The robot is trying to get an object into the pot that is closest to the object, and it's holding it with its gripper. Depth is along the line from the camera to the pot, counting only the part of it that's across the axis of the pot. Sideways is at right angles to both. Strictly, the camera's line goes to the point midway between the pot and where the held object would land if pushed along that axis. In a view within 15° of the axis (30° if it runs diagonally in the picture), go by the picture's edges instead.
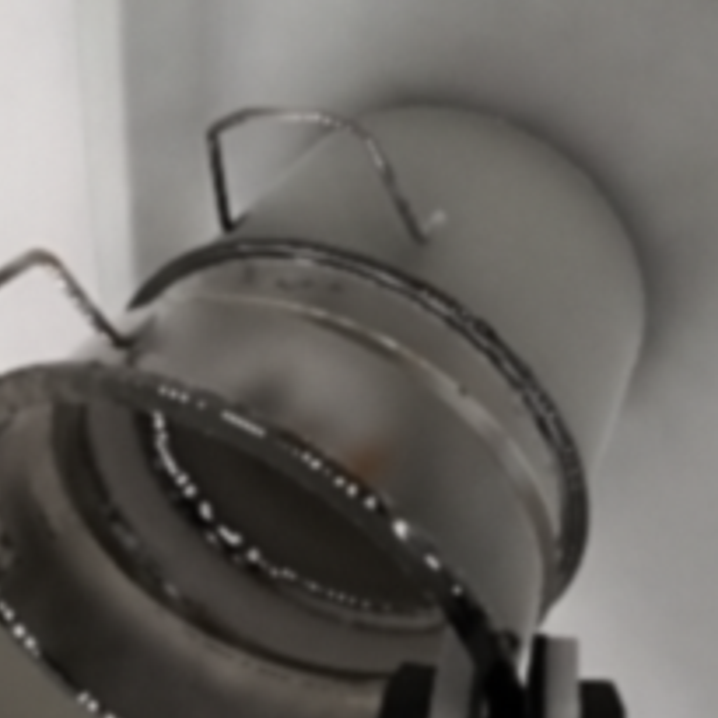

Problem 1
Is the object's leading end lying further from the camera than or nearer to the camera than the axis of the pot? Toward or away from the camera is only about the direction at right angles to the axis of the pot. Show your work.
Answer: Leading end at (335, 457), pot at (330, 473)
Gap along the axis ≈ 3.5 mm
Pushed straight in, it lands at (343, 445)
Its miss has a component of 31.0 px nearer to the camera
Scale that way ≈ 3.71 px/mm
Offset = 31.0 / 3.71 = 8.4 mm
Answer: nearer
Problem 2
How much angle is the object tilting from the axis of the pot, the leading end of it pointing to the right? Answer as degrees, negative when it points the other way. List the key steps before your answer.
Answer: Leading end at (335, 457)
30 mm back along its center line: (256, 577)
If it were straight, that would be at (259, 578)
The difference has a component of 2.9 px to the left
At about 6.4 px/mm, that's 2.9 / 6.4 = 0.5 mm
Its back end leans asin(0.5 / 30) = 1° that way, so its leading end points to the right
Answer: 1
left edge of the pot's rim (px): (126, 341)
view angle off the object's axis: 48°
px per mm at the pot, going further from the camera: 3.6
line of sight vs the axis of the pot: 49°
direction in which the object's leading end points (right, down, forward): [0.34, -0.61, 0.72]
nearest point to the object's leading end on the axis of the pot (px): (322, 486)
